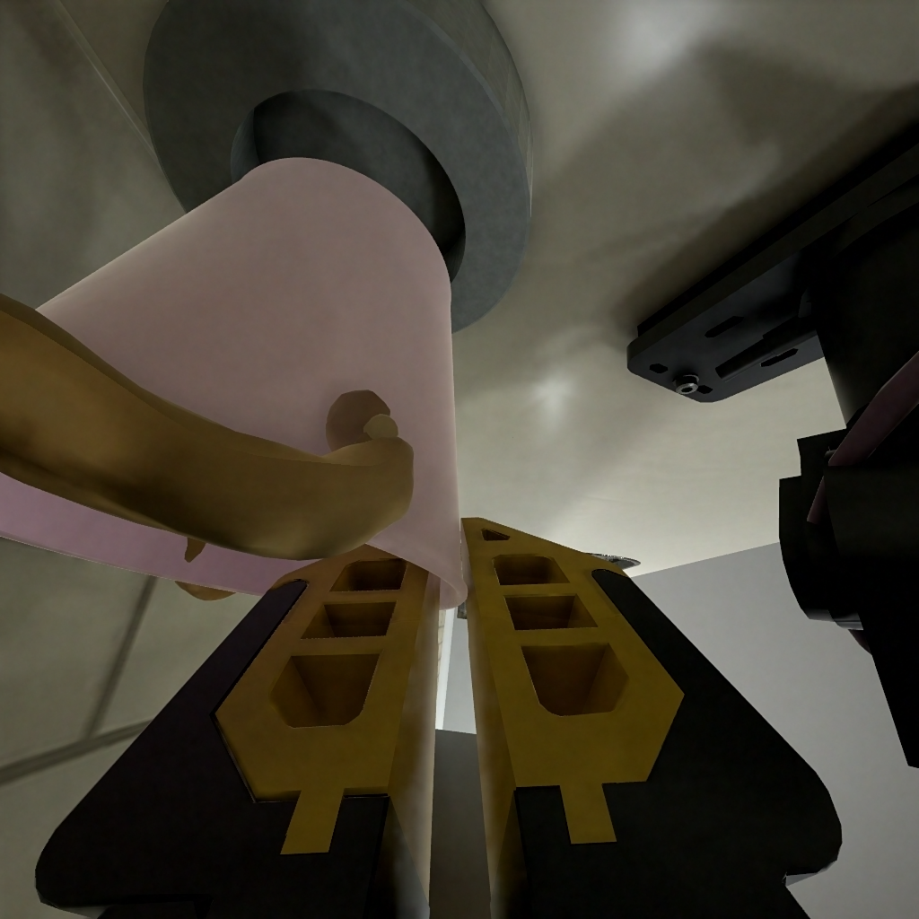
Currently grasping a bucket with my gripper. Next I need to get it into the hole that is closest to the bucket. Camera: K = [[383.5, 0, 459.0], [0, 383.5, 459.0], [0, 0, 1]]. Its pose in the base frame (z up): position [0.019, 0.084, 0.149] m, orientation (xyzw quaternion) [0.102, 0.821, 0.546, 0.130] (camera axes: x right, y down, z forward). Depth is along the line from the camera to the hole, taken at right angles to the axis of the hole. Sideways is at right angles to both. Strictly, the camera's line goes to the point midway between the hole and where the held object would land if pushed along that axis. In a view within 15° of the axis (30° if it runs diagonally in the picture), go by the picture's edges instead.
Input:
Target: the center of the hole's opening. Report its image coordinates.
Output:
[354, 230]

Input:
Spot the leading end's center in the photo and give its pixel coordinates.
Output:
[344, 283]

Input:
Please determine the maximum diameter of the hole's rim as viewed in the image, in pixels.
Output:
264 px

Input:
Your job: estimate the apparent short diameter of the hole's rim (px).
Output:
187 px

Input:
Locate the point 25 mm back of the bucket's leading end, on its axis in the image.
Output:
[321, 338]

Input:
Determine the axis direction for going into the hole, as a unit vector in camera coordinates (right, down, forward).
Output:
[0.10, -0.92, 0.37]

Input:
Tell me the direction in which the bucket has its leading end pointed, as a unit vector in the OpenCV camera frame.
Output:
[0.13, -0.87, 0.48]

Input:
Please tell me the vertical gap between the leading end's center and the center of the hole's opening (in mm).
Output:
25.2 mm

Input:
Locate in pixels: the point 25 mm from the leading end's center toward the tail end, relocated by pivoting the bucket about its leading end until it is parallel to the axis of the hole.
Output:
[326, 346]

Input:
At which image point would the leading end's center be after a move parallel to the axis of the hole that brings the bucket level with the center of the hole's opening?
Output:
[359, 228]

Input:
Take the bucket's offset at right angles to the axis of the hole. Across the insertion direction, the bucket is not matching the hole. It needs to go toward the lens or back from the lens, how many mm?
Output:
Back from the lens, 1.7 mm.

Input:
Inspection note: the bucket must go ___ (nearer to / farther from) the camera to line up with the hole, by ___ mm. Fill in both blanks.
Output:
Farther from, 1.7 mm

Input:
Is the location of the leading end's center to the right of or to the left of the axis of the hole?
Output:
right

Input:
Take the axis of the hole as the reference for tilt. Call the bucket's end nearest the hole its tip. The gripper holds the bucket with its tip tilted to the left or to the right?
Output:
The tip is tilted to the right.

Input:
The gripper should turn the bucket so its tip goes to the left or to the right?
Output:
So the tip goes to the left.

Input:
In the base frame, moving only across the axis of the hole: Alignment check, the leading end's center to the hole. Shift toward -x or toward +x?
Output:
+x

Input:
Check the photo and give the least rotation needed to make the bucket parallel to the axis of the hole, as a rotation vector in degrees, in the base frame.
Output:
[-7, 1, 0]

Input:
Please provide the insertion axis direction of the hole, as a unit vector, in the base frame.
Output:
[0.00, 0.00, -1.00]

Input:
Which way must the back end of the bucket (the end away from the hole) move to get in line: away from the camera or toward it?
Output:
Away from the camera

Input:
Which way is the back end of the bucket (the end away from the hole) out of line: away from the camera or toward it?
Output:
Toward it

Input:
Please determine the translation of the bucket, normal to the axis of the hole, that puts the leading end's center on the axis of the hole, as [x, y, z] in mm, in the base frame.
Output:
[2.1, 0.2, 0.0]
